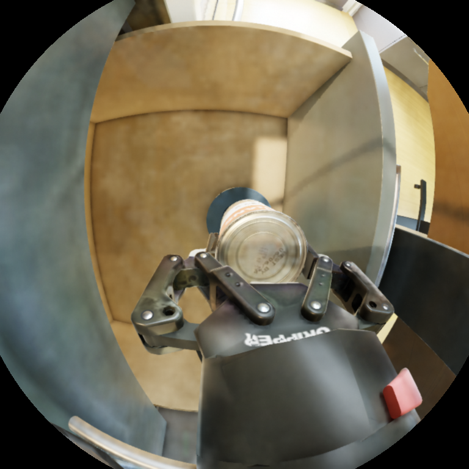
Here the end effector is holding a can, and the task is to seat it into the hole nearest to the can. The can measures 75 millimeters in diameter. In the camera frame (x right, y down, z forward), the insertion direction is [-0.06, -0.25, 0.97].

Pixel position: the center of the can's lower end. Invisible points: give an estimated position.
(248, 226)

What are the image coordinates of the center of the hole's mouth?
(240, 221)

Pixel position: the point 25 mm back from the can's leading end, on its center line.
(250, 231)

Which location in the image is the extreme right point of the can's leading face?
(274, 226)

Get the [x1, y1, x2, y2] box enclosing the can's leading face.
[220, 199, 274, 252]

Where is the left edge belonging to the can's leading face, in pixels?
(220, 227)

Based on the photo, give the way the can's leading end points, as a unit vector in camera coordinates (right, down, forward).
[-0.03, -0.26, 0.97]

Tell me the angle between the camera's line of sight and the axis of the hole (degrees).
12

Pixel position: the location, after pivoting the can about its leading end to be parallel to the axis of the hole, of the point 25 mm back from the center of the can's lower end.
(250, 231)

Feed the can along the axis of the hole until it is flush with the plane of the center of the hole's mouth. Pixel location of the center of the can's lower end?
(240, 215)

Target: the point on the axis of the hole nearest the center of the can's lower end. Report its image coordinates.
(247, 235)

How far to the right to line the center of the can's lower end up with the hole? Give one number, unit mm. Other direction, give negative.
-0.4

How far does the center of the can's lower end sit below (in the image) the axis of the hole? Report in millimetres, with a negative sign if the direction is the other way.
-12.2

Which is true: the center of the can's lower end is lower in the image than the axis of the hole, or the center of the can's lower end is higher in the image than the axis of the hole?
Higher
